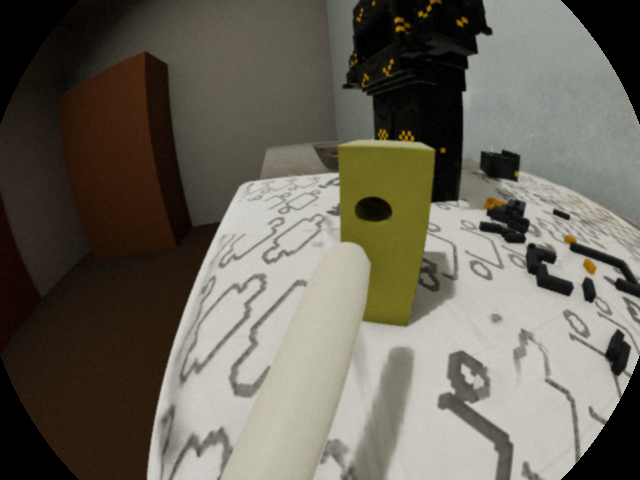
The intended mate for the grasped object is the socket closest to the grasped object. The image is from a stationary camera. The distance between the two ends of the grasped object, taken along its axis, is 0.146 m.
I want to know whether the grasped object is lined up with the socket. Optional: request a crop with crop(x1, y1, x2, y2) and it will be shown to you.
crop(120, 100, 490, 470)
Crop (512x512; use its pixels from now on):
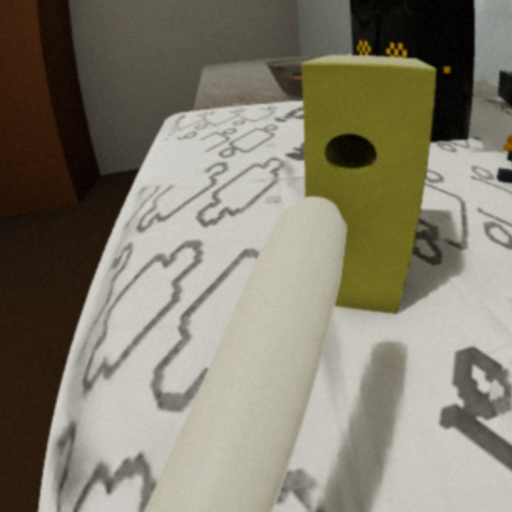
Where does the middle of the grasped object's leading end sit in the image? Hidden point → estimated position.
(317, 207)
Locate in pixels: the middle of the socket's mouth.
(350, 154)
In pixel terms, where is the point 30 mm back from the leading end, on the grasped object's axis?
(259, 381)
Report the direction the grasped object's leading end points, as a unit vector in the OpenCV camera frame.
[0.29, -0.63, 0.72]
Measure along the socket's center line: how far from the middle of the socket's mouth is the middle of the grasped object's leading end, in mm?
32.6 mm
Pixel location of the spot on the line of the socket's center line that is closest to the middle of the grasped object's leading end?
(329, 218)
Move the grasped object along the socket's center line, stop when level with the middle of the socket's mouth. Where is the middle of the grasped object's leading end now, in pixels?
(342, 147)
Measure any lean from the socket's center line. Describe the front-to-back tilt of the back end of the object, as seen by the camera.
Leaning away from the camera
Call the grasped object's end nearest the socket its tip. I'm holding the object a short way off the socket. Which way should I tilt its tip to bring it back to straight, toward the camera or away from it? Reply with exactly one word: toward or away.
away
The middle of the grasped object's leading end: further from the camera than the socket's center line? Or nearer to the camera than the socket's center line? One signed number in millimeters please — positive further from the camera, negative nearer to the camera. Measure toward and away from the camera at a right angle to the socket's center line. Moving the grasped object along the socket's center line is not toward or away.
-1.1
